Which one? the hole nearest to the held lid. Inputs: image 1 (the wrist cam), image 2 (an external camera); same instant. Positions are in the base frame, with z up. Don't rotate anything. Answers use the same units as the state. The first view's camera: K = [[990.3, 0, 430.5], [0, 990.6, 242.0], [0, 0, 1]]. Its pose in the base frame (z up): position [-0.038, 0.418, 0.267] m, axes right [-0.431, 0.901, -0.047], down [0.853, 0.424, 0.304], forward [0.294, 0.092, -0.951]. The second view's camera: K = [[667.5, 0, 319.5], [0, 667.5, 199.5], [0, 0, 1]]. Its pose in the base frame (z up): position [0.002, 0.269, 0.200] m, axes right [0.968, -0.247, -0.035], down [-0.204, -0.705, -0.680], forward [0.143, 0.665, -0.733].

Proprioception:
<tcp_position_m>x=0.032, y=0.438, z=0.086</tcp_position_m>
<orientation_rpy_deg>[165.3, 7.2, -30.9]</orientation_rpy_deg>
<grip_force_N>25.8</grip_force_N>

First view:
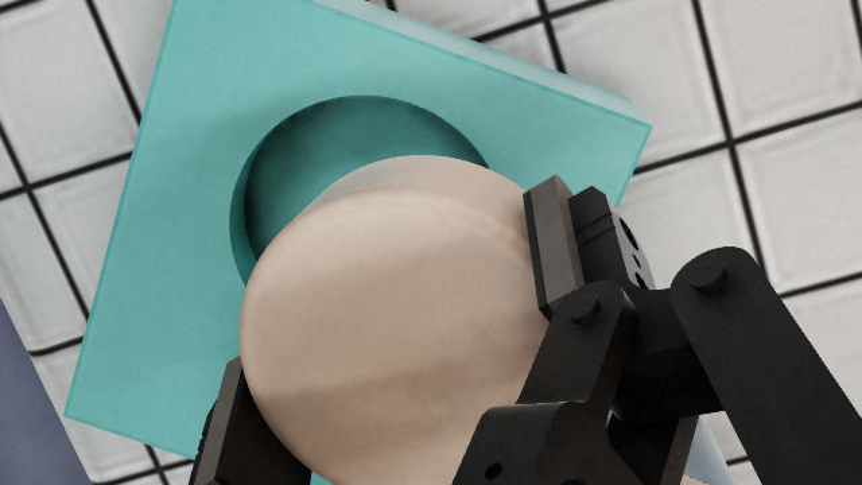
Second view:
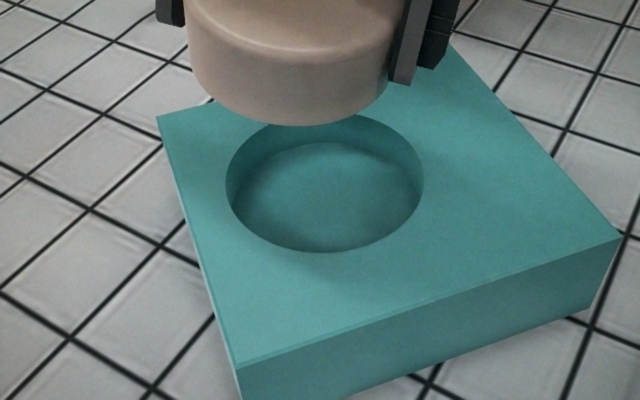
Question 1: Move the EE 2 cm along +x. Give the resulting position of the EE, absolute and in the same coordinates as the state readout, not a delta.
x=0.052, y=0.438, z=0.086

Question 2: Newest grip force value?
25.8 N

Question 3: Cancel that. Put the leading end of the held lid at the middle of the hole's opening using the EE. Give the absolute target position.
x=0.037, y=0.421, z=0.047
